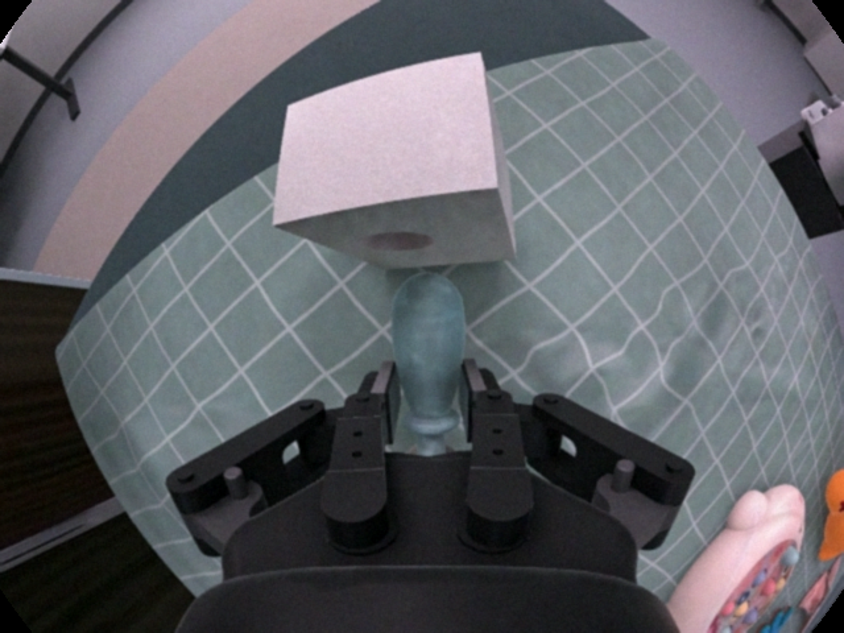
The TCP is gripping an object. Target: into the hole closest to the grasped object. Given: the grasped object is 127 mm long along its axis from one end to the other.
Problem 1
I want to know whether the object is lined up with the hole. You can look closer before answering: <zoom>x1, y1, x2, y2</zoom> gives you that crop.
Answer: <zoom>220, 180, 570, 530</zoom>
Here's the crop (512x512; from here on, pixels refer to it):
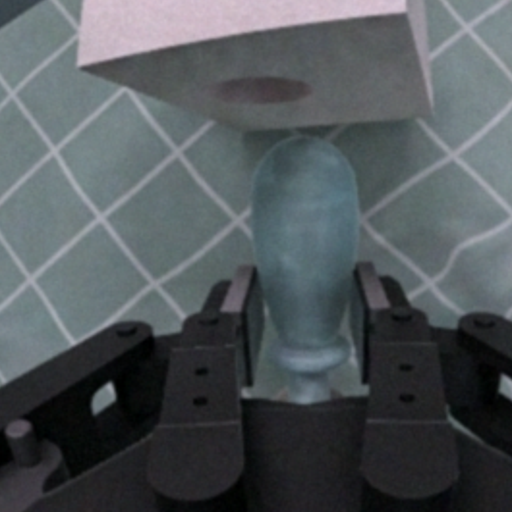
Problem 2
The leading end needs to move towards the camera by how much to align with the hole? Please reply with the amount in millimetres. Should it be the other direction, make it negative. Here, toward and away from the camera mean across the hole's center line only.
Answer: -2.8
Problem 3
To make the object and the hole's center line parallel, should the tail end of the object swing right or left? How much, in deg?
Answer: 0.6 degrees left
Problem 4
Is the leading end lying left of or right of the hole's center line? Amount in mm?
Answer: 12.2 mm right
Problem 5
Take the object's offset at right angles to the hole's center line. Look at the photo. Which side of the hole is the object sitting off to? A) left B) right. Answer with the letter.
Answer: B
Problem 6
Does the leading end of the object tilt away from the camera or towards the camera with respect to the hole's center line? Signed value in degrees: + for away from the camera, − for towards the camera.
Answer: -6.5
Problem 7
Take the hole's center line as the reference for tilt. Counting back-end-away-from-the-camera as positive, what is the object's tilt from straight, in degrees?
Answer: 6.5 degrees
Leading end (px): [302, 135]
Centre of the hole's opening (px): [260, 91]
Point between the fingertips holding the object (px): [305, 300]
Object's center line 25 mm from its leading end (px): [305, 220]
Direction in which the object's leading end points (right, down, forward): [-0.03, -1.00, -0.06]
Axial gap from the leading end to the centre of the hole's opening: 14.3 mm
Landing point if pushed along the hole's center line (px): [301, 88]
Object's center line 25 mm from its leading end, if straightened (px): [304, 221]
